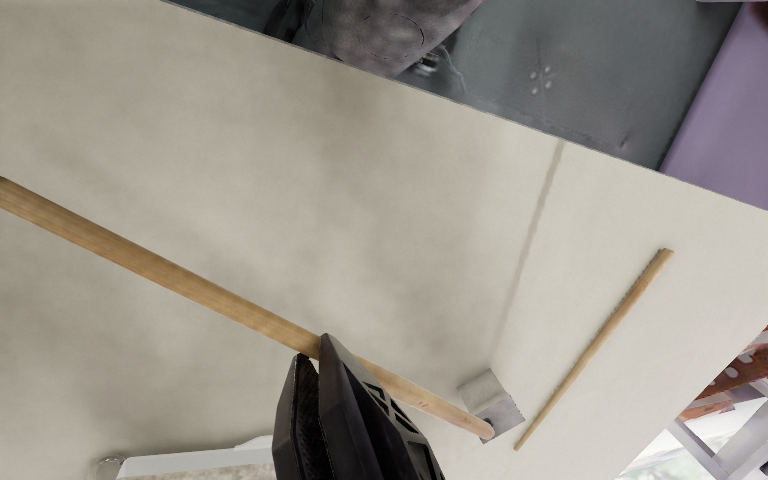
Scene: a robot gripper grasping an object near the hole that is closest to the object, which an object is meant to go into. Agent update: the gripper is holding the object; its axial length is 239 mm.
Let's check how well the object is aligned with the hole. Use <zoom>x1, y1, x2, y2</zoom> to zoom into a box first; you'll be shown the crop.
<zoom>440, 380, 540, 480</zoom>
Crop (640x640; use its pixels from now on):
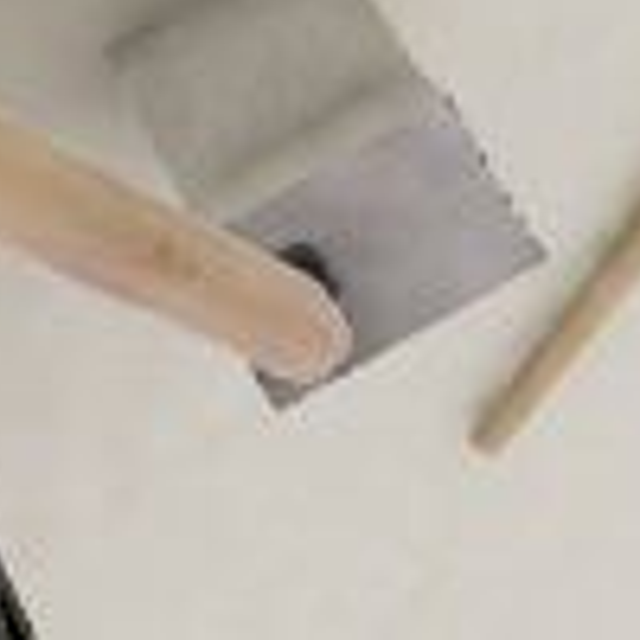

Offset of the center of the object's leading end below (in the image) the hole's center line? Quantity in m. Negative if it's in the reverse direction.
0.001

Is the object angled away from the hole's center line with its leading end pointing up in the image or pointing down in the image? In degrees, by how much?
down, 16 deg

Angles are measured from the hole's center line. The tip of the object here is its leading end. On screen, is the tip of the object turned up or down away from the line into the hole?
down
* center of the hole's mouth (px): (295, 296)
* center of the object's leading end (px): (311, 334)
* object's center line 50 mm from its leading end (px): (91, 226)
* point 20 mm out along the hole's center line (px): (304, 331)
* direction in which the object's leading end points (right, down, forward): [0.54, 0.52, 0.67]
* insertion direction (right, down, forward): [0.22, 0.30, 0.93]

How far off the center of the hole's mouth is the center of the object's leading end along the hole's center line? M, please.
Hard to tell from nearly end-on: probably 0.000 to 0.026 m. A side view would help.
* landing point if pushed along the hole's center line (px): (303, 302)
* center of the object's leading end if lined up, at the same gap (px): (303, 328)
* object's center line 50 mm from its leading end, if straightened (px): (342, 454)
